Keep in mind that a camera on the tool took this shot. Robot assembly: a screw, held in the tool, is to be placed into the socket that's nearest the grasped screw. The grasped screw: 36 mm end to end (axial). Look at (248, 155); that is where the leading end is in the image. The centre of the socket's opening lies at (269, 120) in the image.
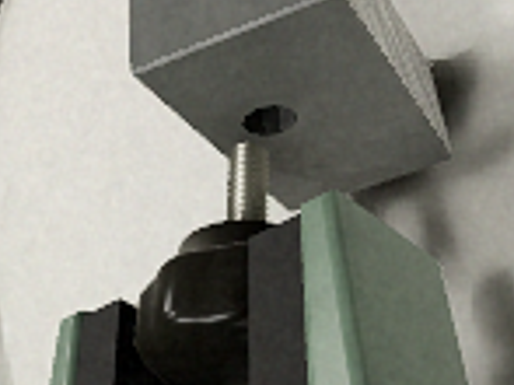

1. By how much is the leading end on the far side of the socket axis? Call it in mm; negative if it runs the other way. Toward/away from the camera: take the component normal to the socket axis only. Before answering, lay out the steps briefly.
Leading end at (248, 155), socket at (269, 120)
Gap along the axis ≈ 1.6 mm
Pushed straight in, it lands at (247, 145)
Its miss has a component of 21.6 px away from the camera
Scale that way ≈ 3.75 px/mm
Offset = 21.6 / 3.75 = 5.8 mm
Final answer: 5.8
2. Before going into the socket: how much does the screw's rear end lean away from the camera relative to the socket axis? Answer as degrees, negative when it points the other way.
-8
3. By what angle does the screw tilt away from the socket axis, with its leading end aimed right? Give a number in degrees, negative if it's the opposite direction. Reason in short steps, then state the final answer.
Leading end at (248, 155)
30 mm back along its center line: (244, 344)
If it were straight, that would be at (273, 355)
The difference has a component of 26.5 px left
At about 7.96 px/mm, that's 26.5 / 7.96 = 3.3 mm
Its rear end leans asin(3.3 / 30) = 6° that way, so its leading end points right
Final answer: 6
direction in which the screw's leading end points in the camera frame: [-0.03, -0.73, 0.68]
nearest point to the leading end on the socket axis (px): (271, 130)
